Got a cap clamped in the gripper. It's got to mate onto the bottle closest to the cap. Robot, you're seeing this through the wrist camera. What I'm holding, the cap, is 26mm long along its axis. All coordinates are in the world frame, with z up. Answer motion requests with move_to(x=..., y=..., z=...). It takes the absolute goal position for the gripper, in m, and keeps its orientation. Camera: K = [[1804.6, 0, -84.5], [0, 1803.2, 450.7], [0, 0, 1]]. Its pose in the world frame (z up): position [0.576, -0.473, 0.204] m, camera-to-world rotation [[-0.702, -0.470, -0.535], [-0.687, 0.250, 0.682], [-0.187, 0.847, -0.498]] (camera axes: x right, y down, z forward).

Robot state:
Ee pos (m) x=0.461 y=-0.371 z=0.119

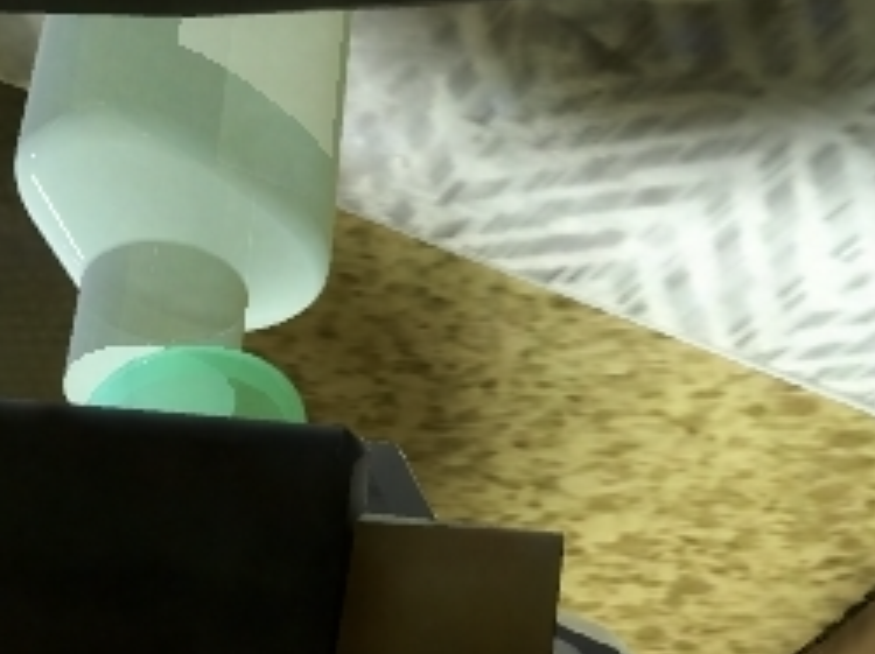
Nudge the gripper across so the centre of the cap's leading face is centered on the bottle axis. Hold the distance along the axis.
move_to(x=0.462, y=-0.366, z=0.119)
